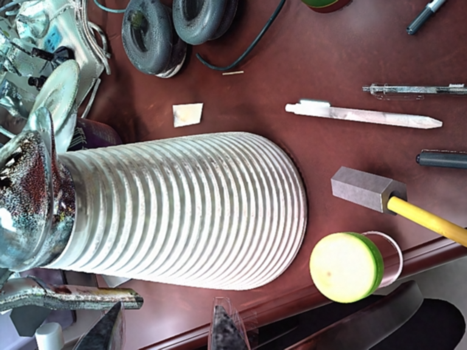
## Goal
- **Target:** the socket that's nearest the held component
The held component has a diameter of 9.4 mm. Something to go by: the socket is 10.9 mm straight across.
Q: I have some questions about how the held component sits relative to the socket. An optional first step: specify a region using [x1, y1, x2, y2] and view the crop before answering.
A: [360, 150, 460, 250]
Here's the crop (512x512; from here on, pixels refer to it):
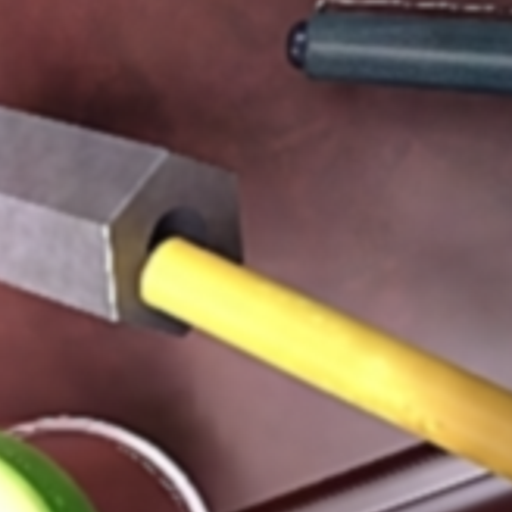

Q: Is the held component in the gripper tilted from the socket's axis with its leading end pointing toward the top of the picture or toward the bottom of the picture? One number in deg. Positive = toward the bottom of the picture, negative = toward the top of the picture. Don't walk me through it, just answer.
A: -7

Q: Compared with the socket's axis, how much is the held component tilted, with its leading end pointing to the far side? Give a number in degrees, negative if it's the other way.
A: -12

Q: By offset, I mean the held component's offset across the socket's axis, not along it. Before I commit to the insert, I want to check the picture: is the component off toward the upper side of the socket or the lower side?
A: It's off toward the lower side in the picture.

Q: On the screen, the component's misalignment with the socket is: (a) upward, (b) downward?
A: (b) downward

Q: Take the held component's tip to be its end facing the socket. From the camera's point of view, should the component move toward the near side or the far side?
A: Toward the far side.

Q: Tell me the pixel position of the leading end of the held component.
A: (164, 271)

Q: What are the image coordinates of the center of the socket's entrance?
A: (177, 245)

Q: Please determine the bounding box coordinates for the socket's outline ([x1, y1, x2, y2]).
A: [146, 205, 207, 285]

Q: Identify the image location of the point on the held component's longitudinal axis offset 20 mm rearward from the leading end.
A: (298, 334)

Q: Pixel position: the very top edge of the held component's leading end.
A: (179, 238)

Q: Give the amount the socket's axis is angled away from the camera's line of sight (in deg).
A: 49

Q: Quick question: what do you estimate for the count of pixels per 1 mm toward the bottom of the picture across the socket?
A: 7.5

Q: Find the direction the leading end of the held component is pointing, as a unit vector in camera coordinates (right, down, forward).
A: [-0.57, -0.35, 0.74]

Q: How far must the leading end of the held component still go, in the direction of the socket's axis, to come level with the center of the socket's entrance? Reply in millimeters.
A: 2.9 mm

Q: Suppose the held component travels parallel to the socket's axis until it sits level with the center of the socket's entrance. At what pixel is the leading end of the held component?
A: (147, 265)

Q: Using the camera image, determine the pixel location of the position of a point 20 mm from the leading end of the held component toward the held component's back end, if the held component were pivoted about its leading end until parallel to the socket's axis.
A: (287, 310)

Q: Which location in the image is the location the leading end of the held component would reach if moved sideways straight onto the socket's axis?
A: (194, 251)
